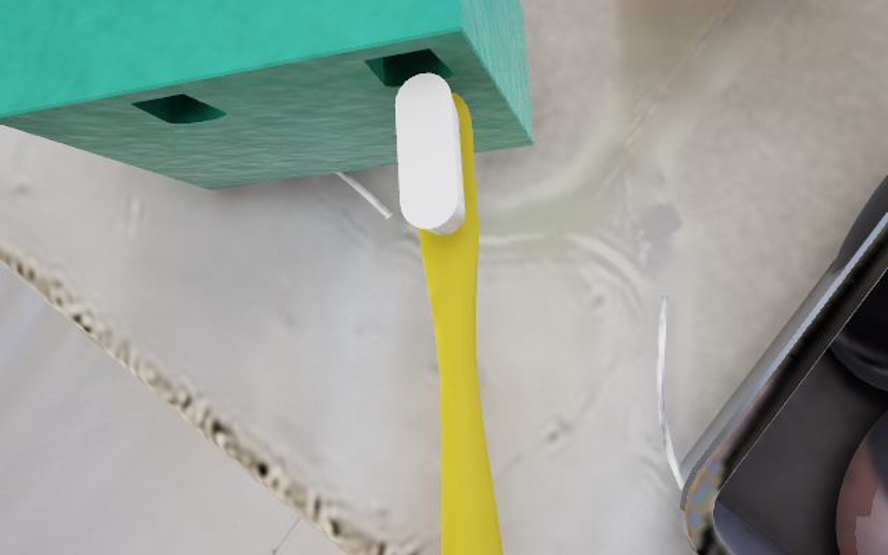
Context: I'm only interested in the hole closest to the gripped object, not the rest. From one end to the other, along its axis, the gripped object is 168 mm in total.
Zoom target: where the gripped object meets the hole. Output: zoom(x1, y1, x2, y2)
zoom(300, 0, 600, 300)
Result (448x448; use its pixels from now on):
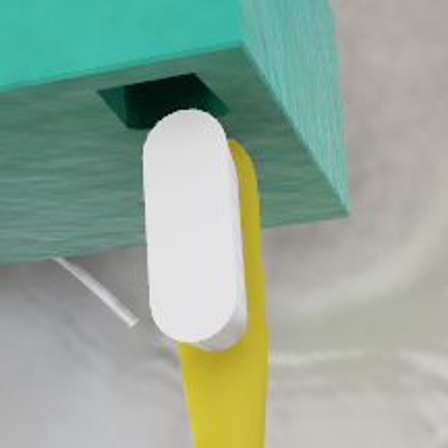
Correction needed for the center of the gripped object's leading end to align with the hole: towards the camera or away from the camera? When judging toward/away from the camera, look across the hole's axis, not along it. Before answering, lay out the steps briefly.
Leading end at x=198, y=128, hole at x=165, y=105
Gap along the axis ≈ 2.8 mm
Pushed straight in, it lands at x=196, y=107
Its miss has a component of 4.5 px away from the camera
Scale that way ≈ 2.96 px/mm
Offset = 4.5 / 2.96 = 1.5 mm
Answer: Towards
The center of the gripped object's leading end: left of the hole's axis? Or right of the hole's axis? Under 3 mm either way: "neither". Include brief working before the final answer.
Leading end at x=198, y=128, hole at x=165, y=105
Gap along the axis ≈ 2.8 mm
Pushed straight in, it lands at x=196, y=107
Its miss has a component of 30.9 px right
Scale that way ≈ 7.8 px/mm
Offset = 30.9 / 7.8 = 4.0 mm
Answer: Right
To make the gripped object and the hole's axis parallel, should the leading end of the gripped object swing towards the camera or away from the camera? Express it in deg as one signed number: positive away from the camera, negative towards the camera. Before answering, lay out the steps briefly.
If it were straight, the gripped object would be seen about 70° from end-on
It's seen about 63° from end-on
Its tail end leans 70 - 63 = 7° towards the camera, so its leading end points away from the camera
Answer: -7
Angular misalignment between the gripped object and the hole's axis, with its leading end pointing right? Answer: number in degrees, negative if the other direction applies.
0
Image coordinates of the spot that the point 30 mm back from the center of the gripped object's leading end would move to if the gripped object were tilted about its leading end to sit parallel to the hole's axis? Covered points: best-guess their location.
x=213, y=359
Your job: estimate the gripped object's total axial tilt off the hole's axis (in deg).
7 degrees
